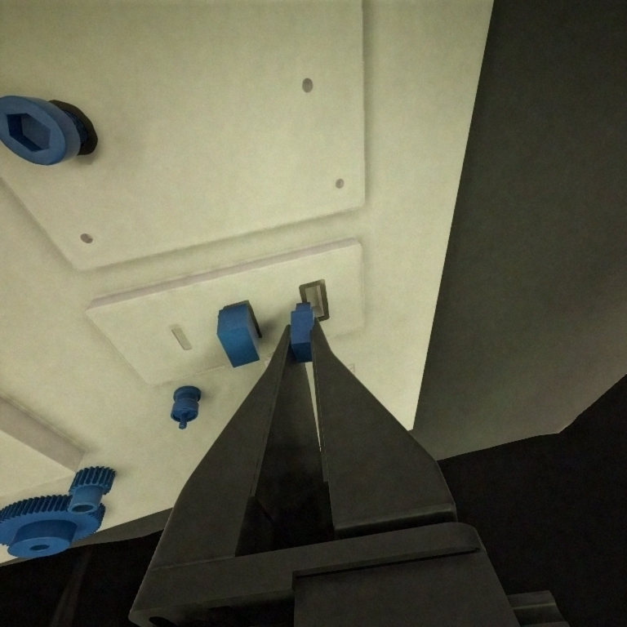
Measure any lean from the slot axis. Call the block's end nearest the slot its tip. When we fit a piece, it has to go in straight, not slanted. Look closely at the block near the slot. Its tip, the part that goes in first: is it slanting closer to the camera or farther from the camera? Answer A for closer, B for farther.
B
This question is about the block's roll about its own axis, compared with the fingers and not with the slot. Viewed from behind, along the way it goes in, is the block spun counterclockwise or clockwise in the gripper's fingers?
clockwise
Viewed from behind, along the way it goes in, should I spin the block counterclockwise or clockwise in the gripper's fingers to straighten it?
counterclockwise
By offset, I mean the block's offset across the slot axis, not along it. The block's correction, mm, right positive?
6.8 mm
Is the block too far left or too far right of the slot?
left
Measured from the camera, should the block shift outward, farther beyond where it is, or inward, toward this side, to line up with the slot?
Inward
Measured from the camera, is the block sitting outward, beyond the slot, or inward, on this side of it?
Outward
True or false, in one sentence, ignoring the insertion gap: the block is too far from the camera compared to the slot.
True, it is too far from the camera.
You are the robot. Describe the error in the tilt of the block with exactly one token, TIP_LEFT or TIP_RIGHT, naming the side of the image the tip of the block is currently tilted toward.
TIP_RIGHT
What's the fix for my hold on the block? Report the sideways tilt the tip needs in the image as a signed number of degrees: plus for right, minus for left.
-11.1°
